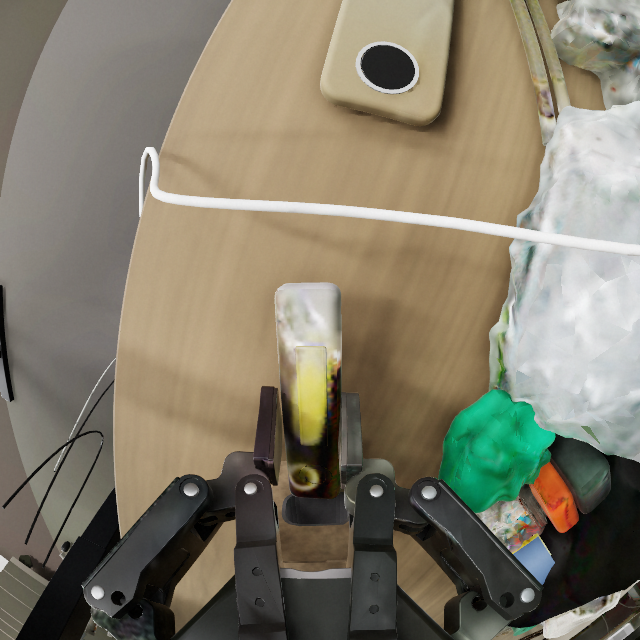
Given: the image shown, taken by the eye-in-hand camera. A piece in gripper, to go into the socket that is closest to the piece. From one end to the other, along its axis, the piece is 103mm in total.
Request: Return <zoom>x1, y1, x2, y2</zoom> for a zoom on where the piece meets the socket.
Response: <zoom>210, 340, 440, 570</zoom>
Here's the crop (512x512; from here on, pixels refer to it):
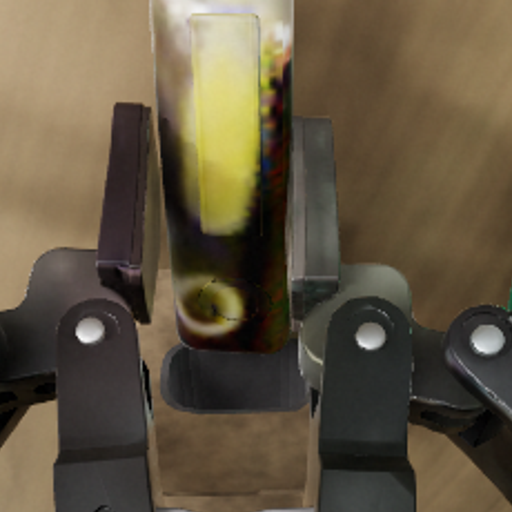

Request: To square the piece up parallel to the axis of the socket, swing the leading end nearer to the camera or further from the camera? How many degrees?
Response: further, 1°

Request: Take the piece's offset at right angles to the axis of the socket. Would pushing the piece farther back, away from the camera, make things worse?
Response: Yes

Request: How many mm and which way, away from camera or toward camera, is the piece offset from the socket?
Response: 9 mm away from the camera.

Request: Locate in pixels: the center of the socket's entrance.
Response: (239, 374)

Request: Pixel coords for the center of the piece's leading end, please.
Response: (235, 339)

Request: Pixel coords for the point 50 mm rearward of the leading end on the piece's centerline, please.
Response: (227, 152)

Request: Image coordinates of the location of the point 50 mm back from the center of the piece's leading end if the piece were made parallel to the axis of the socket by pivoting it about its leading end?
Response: (224, 154)

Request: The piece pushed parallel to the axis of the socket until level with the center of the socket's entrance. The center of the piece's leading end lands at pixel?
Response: (235, 346)

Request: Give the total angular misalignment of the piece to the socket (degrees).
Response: 1°
